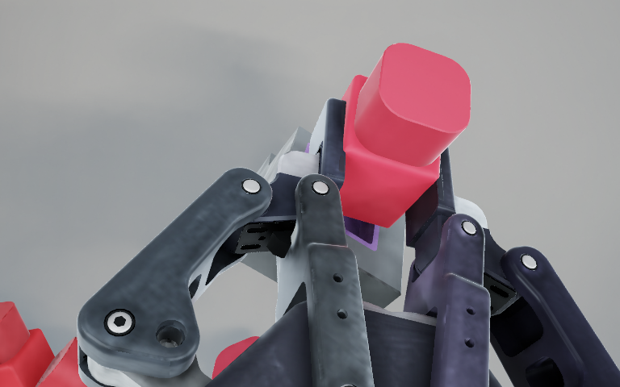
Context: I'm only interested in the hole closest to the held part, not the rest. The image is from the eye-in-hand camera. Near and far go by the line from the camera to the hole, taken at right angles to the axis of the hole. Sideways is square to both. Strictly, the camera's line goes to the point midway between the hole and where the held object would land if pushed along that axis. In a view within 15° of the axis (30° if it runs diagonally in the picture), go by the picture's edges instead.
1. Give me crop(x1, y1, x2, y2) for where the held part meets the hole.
crop(200, 50, 480, 330)
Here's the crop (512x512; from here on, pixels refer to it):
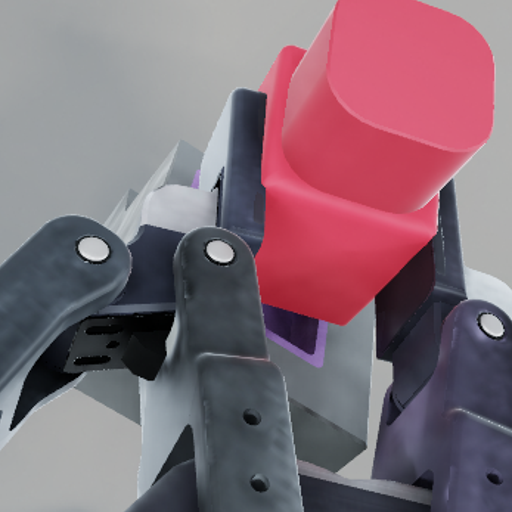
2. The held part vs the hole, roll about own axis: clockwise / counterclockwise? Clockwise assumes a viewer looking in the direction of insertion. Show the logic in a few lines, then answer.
Across its leading end, its midline runs from (208,216) to (353,260)
Matched to the hole, that would run from (211,205) to (351,271)
So it's rolled about 10° counterclockwise
=> Counterclockwise
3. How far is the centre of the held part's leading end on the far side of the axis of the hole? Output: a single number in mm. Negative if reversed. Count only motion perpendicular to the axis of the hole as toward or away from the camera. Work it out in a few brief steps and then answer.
Leading end at (282,238), hole at (256,263)
Gap along the axis ≈ 8.3 mm
Pushed straight in, it lands at (259,263)
Its miss has a component of 1.9 px farther from the camera
Scale that way ≈ 2.72 px/mm
Offset = 1.9 / 2.72 = 0.7 mm
=> 0.7
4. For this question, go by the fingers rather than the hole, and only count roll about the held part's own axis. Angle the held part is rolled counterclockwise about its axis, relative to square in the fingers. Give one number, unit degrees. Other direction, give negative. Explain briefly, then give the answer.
Across its leading end, its midline runs from (208,216) to (353,260)
Square in the fingers, that would run from (208,217) to (353,259)
So it's rolled about 1° clockwise
=> -1
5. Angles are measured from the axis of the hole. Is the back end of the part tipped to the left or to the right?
left
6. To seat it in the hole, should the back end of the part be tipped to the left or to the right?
right
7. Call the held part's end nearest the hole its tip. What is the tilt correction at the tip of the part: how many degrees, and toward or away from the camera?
22° toward the camera
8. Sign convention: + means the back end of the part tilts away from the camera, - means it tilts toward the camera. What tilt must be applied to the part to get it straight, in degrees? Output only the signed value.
+22
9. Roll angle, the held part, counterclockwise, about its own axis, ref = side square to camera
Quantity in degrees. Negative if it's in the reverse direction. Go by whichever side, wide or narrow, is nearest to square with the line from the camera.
25
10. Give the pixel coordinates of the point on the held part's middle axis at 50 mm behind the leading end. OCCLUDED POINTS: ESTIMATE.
(392,94)
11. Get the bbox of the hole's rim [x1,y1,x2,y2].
[174, 177, 327, 357]
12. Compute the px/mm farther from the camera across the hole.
2.7
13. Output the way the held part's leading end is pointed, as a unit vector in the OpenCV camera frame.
[-0.29, 0.44, 0.85]
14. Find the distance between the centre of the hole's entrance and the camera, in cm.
20.7 cm
